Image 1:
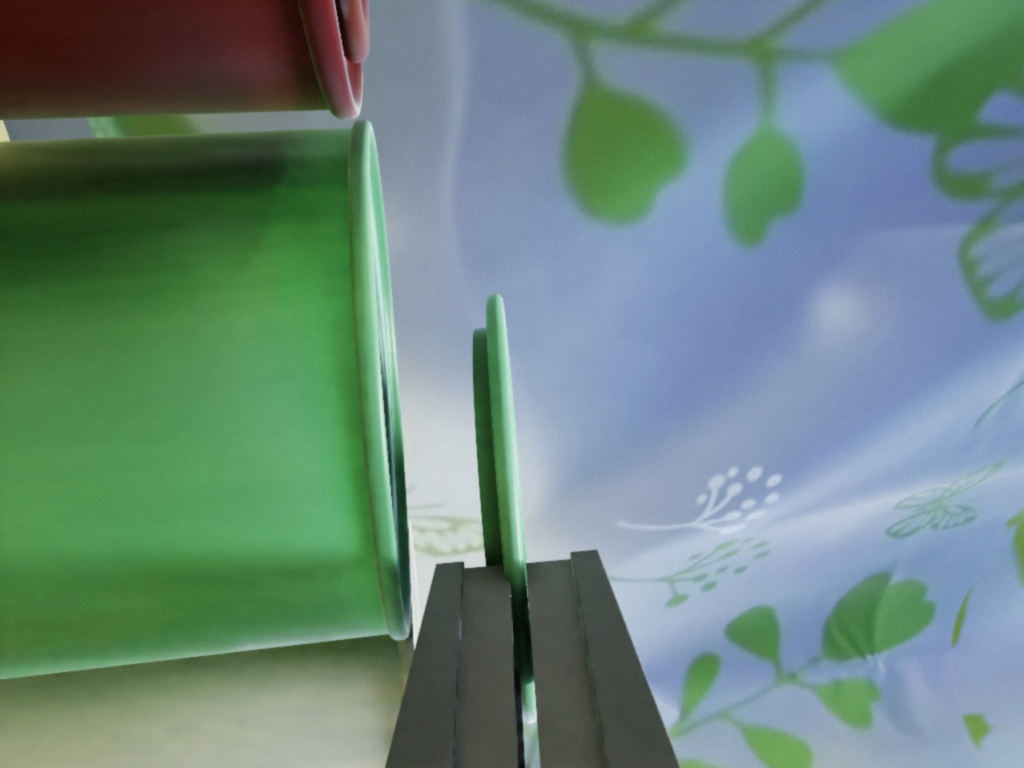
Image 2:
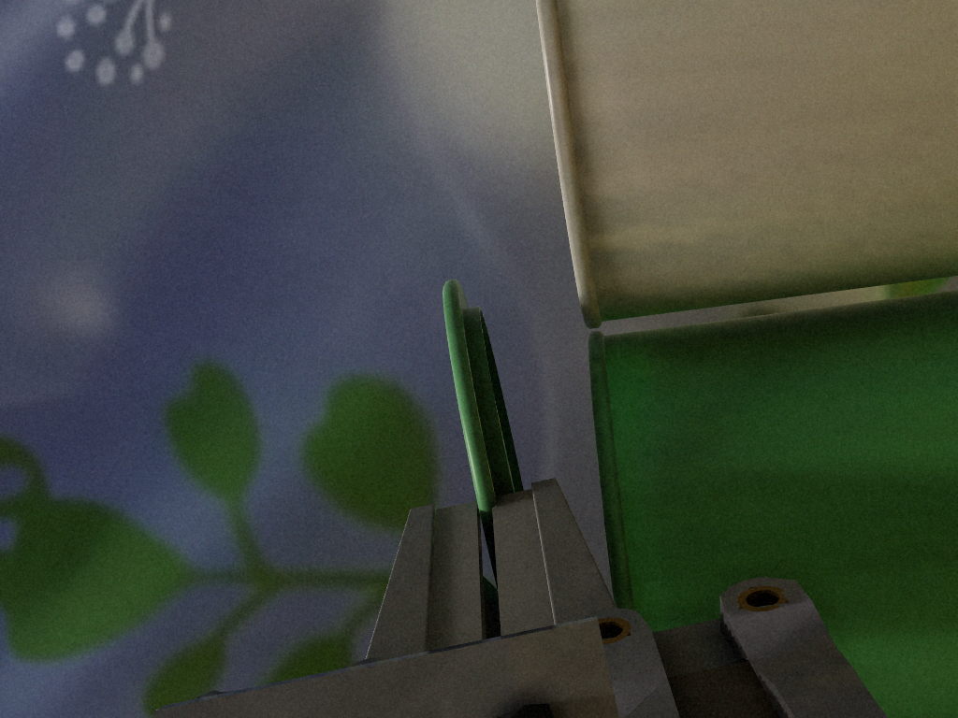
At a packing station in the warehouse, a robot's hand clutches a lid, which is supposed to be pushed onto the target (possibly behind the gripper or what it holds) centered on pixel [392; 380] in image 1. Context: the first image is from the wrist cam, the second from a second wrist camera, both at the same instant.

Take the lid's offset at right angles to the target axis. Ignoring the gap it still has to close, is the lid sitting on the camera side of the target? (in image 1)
No
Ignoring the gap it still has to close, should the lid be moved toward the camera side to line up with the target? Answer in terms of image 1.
Yes
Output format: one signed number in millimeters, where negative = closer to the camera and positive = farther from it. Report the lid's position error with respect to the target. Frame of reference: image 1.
3.4
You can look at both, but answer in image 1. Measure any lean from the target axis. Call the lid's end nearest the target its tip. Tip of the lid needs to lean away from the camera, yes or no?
No
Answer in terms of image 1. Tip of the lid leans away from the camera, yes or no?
Yes
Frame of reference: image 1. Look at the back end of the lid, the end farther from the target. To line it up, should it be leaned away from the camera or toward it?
Away
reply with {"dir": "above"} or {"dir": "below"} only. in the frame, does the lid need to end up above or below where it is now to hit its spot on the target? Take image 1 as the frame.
{"dir": "above"}
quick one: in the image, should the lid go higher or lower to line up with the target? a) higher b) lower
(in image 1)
a
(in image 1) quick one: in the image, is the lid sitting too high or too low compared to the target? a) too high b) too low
b
